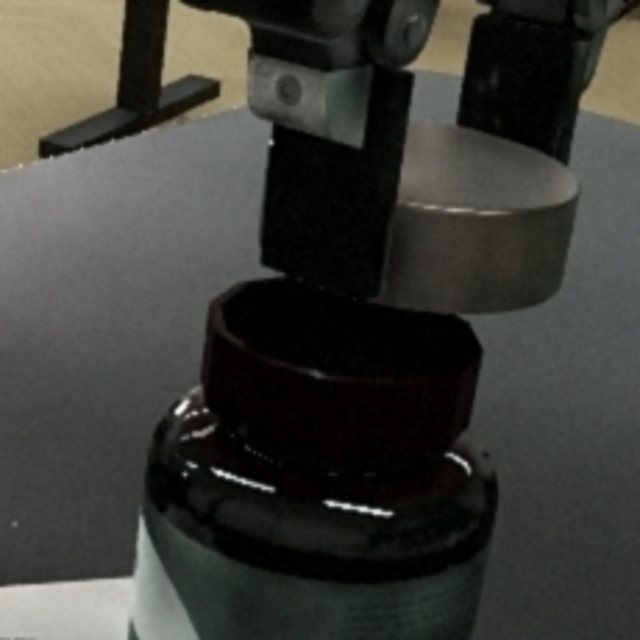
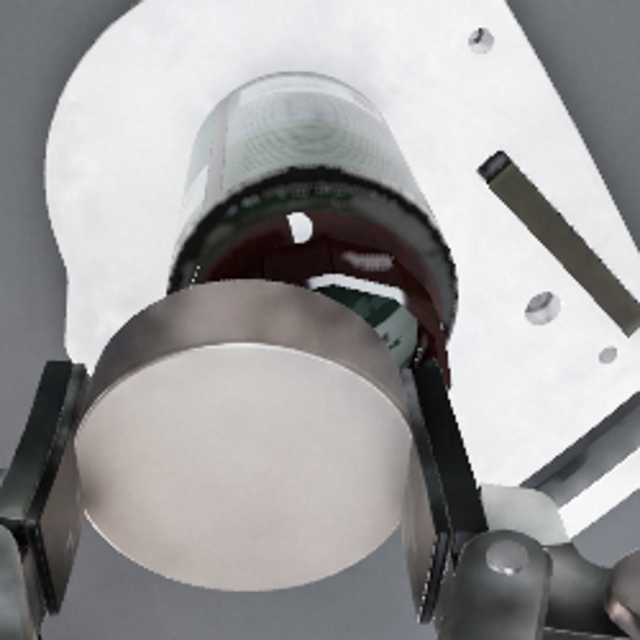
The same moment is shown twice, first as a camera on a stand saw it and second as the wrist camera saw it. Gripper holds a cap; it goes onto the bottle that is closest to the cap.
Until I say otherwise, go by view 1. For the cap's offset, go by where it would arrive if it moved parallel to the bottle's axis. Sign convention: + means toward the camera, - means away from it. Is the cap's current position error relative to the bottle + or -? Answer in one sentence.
The error is -.
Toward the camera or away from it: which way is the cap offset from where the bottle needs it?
Away
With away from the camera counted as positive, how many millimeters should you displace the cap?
-11.2 mm
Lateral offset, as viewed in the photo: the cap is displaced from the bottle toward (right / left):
Right
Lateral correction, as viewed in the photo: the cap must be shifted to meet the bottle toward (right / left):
Left
